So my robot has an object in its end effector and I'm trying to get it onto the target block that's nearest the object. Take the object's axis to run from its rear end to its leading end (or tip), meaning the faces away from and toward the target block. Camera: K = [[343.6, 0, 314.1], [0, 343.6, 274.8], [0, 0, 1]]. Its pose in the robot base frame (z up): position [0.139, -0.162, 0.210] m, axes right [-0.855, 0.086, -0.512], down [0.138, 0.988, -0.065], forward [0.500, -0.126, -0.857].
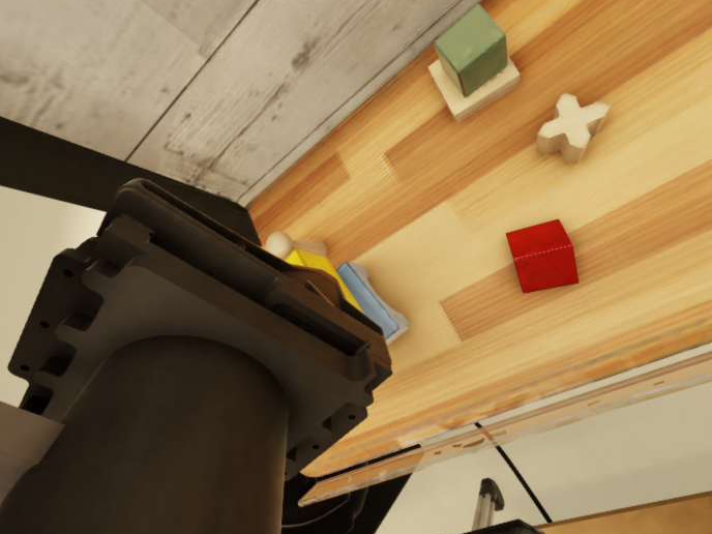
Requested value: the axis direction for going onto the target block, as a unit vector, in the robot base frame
[0.00, 0.00, -1.00]
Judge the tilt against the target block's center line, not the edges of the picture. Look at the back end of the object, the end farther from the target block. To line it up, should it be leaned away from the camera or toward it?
Toward it
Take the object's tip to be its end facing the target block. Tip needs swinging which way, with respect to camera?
Away from the camera.
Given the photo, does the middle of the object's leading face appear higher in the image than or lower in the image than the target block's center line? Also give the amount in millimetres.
0.2 mm lower
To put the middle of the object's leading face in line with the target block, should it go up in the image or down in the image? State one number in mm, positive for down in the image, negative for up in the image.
-0.2
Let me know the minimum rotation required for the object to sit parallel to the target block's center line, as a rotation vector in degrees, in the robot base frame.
[-8, -11, 0]
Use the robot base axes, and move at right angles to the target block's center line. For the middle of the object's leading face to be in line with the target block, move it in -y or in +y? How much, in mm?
0.2 mm -y
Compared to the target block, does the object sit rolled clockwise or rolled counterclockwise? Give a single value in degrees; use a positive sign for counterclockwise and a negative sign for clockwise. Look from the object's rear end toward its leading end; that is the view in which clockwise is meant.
1.5
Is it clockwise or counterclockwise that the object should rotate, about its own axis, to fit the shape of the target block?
clockwise
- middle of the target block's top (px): [356, 306]
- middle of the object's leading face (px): [335, 307]
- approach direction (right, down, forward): [0.51, 0.07, 0.86]
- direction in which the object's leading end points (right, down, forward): [0.67, 0.18, 0.72]
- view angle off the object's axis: 39.6 degrees
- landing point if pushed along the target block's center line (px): [356, 306]
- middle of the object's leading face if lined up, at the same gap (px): [334, 307]
